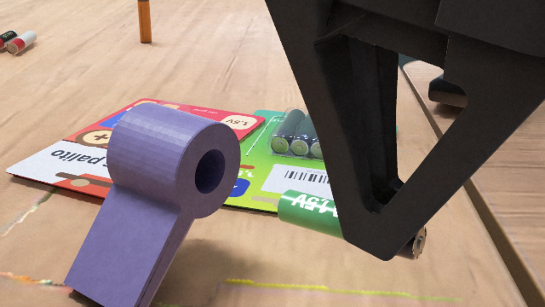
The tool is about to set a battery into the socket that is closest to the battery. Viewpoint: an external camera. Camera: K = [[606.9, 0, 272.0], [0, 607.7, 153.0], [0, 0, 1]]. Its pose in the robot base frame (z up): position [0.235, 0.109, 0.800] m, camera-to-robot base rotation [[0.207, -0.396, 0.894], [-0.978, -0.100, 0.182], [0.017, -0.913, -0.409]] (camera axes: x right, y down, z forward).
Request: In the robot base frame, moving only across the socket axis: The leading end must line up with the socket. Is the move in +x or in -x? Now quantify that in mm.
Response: +x, 4.2 mm

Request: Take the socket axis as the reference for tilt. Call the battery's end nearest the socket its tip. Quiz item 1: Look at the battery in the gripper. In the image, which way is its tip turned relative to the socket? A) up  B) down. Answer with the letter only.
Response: B

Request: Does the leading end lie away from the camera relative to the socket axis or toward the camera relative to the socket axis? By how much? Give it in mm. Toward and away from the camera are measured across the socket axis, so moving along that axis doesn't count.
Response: Toward, 4.1 mm

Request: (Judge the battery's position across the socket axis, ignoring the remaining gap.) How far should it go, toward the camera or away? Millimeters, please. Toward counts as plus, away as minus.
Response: -4.1 mm

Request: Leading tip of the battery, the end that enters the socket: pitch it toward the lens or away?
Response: Toward the lens

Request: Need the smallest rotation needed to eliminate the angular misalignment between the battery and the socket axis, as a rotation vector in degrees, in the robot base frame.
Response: [4, -2, 0]
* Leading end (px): (285, 205)
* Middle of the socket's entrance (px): (210, 171)
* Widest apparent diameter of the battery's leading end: 33 px
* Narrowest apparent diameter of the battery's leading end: 17 px
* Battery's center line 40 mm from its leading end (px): (407, 239)
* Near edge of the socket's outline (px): (196, 166)
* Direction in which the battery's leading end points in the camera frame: [-0.82, -0.18, 0.55]
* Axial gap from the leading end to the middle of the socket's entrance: 34.6 mm
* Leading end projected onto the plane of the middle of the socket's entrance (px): (201, 175)
